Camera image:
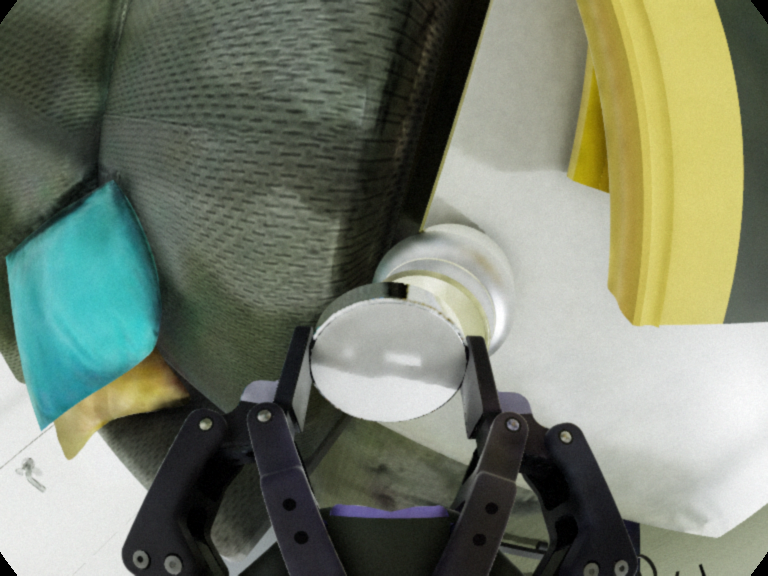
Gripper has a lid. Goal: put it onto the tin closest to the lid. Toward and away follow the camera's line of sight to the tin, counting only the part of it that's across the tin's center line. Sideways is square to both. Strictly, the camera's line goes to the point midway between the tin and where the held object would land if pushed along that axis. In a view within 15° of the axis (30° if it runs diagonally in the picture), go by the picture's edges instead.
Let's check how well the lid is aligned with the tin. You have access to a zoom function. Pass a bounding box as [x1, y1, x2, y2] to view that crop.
[270, 190, 560, 480]
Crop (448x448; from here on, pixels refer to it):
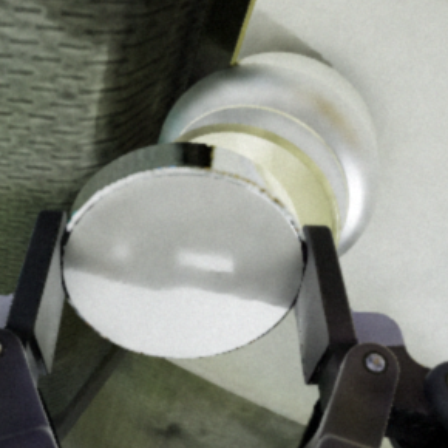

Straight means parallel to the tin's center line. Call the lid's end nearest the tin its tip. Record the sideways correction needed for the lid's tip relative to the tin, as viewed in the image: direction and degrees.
Right, 22°

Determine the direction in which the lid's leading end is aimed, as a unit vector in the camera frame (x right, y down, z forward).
[0.01, -0.44, 0.90]

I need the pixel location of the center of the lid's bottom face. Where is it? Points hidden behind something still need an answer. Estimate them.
(182, 247)

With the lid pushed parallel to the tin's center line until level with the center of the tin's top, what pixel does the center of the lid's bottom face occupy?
(208, 212)

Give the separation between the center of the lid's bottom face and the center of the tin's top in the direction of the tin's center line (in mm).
19.4 mm

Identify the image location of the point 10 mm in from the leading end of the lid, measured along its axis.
(183, 271)

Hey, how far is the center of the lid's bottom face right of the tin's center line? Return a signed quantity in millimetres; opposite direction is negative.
-8.9

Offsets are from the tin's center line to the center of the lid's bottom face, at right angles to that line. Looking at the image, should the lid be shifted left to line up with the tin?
No

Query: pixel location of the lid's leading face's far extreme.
(142, 322)

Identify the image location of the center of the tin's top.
(238, 220)

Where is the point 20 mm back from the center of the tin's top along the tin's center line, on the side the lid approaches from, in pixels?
(215, 259)
